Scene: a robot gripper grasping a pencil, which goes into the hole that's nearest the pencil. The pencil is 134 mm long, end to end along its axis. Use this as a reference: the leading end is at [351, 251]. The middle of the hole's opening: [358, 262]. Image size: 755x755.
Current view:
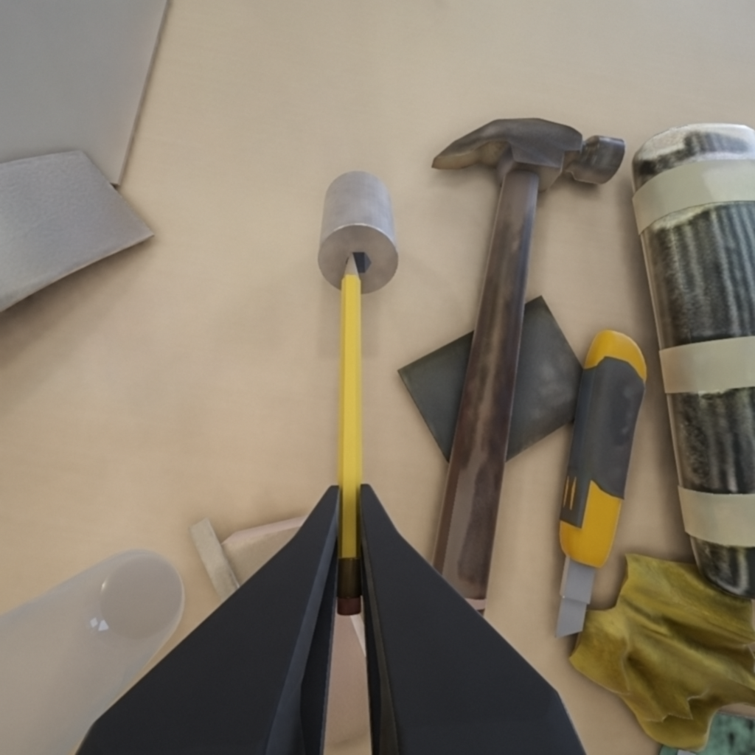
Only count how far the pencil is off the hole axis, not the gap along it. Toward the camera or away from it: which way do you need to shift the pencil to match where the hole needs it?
Away

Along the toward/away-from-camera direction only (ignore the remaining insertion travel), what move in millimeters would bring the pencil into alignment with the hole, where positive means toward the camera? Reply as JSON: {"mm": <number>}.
{"mm": -7.0}

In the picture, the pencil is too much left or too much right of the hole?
Too much left

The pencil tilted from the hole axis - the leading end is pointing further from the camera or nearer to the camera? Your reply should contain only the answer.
nearer

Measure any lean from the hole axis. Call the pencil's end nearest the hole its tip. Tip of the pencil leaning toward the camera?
Yes
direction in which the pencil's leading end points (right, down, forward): [-0.03, -0.91, 0.41]
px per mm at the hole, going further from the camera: 1.9
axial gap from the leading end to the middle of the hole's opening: 2.2 mm
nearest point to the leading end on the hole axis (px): [358, 265]
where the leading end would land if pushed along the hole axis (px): [351, 249]
